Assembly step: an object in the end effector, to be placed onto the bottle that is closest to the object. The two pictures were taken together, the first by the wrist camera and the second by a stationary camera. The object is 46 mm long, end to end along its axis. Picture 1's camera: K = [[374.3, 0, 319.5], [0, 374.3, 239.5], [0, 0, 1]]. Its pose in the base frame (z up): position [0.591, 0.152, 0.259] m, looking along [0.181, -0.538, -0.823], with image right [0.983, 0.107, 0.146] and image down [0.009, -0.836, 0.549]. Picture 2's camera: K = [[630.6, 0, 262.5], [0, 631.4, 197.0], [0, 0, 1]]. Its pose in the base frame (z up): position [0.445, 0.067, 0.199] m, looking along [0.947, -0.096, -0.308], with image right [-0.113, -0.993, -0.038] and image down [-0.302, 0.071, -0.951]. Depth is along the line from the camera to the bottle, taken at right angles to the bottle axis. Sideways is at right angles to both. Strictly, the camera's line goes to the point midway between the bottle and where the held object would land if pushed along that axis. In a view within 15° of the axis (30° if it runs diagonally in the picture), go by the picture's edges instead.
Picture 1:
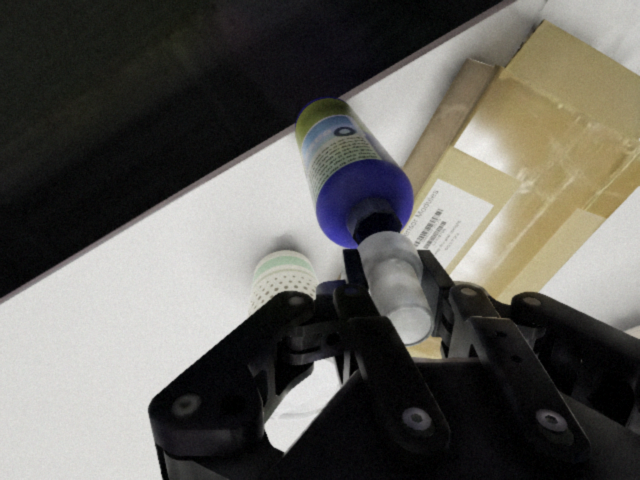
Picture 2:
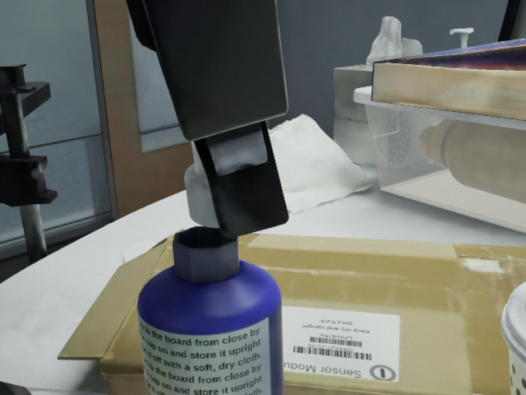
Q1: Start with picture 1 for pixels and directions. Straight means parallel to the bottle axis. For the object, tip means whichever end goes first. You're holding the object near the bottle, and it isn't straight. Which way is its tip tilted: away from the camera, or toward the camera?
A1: away

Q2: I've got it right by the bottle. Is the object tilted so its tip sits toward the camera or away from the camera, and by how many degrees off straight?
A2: Tip away from the camera, 9°

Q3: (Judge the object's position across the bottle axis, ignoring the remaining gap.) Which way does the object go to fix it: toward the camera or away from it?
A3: Toward the camera, 9.5 mm.

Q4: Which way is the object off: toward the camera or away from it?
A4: Away from the camera, 9.5 mm.
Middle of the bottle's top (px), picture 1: (377, 231)
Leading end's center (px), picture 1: (384, 259)
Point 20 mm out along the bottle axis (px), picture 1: (390, 257)
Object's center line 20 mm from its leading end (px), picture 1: (393, 284)
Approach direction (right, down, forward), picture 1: [-0.15, -0.55, 0.82]
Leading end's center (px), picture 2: (231, 208)
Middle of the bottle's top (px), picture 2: (205, 236)
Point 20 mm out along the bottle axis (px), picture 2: (201, 180)
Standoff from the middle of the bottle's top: 8.7 mm
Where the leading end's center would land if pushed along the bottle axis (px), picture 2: (232, 231)
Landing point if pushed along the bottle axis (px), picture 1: (379, 248)

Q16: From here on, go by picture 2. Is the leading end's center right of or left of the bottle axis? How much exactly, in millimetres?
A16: Right, 9.4 mm
